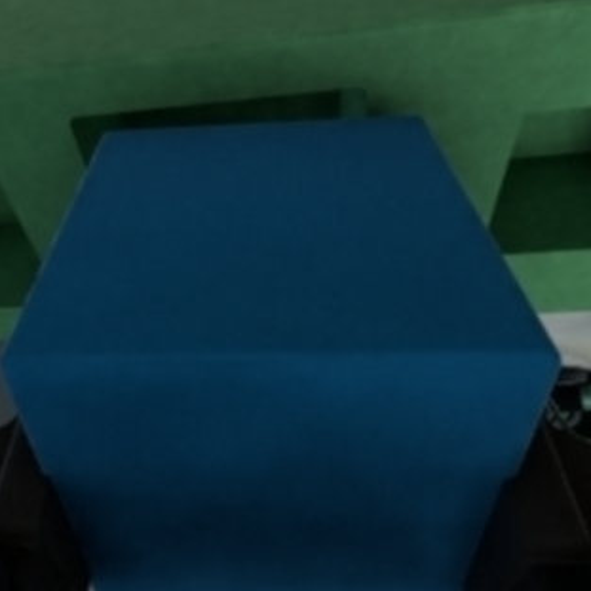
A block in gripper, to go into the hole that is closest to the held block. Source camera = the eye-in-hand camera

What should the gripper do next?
Swing the block's back end 12° to the far side, pivoting on its leading end. Twist it 3° counterclockwise, as seen from its back end. Move the block 6.0 mm left and 2.5 mm to the far side. Then slide it straight in.
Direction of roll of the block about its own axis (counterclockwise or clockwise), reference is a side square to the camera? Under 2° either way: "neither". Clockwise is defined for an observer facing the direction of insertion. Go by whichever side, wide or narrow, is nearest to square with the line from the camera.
neither
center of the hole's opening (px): (229, 214)
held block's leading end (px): (261, 252)
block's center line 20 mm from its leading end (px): (263, 332)
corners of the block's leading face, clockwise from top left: (102, 128), (424, 111), (387, 350), (146, 352)
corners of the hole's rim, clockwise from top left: (66, 118), (368, 86), (352, 287), (135, 300)
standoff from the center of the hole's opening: 12.5 mm
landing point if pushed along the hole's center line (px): (259, 204)
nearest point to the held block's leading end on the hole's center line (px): (228, 262)
